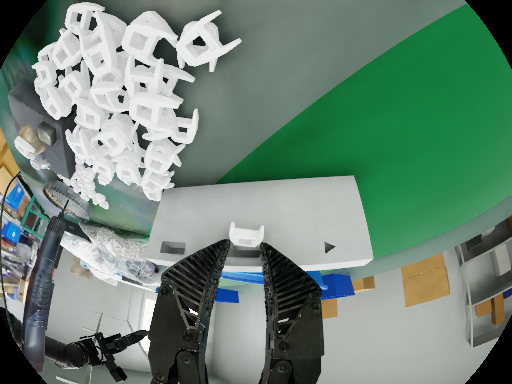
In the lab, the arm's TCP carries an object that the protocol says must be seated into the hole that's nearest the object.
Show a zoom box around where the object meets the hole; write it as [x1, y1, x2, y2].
[190, 200, 290, 300]
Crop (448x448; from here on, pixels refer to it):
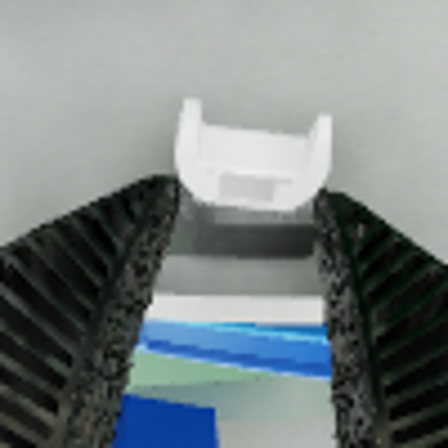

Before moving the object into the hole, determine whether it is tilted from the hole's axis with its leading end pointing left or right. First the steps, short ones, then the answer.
Leading end at [246, 189]
20 mm back along its center line: [252, 150]
If it were straight, that would be at [216, 144]
The difference has a component of 34.9 px right
At about 6.46 px/mm, that's 34.9 / 6.46 = 5.4 mm
Its tail end leans asin(5.4 / 20) = 16° that way, so its leading end points left
Answer: left

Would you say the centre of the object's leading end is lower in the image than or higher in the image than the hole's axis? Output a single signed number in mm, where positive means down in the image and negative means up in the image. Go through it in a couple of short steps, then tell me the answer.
Leading end at [246, 189], hole at [239, 226]
Gap along the axis ≈ 9.2 mm
Pushed straight in, it lands at [257, 206]
Its miss has a component of 18.8 px up in the image
Scale that way ≈ 5.21 px/mm
Offset = 18.8 / 5.21 = 3.6 mm
Answer: -3.6

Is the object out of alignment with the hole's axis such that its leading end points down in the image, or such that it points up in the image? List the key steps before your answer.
Leading end at [246, 189]
20 mm back along its center line: [252, 150]
If it were straight, that would be at [216, 144]
The difference has a component of 6.1 px down in the image
At about 6.07 px/mm, that's 6.1 / 6.07 = 1.0 mm
Its tail end leans asin(1.0 / 20) = 3° that way, so its leading end points up in the image
Answer: up

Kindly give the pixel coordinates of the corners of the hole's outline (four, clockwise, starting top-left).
[169, 195], [316, 194], [313, 258], [163, 256]

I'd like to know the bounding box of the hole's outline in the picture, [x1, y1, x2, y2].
[163, 194, 316, 258]

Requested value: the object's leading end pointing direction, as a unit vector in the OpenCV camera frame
[-0.10, 0.53, 0.84]
